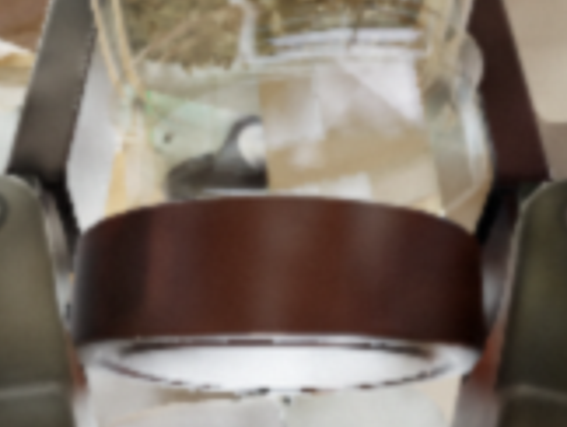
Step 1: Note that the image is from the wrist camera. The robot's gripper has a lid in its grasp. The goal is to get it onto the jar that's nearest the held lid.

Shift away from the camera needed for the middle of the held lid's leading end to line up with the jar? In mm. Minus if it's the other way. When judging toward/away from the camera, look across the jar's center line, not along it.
-5.8
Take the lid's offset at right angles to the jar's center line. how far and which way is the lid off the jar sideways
4.1 mm left
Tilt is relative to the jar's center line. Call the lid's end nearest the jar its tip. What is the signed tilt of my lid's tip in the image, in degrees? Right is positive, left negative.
7°
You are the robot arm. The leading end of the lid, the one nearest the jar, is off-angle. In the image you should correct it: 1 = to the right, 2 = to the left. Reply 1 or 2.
2
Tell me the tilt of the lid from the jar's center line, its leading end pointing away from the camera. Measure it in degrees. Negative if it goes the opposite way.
+1
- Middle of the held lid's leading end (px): (277, 258)
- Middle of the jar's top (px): (310, 205)
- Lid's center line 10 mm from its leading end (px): (275, 349)
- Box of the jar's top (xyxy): [127, 132, 488, 256]
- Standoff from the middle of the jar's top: 3.7 mm
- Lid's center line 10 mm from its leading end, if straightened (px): (287, 349)
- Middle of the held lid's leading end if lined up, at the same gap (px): (315, 239)
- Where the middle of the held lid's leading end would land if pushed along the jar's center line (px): (274, 226)
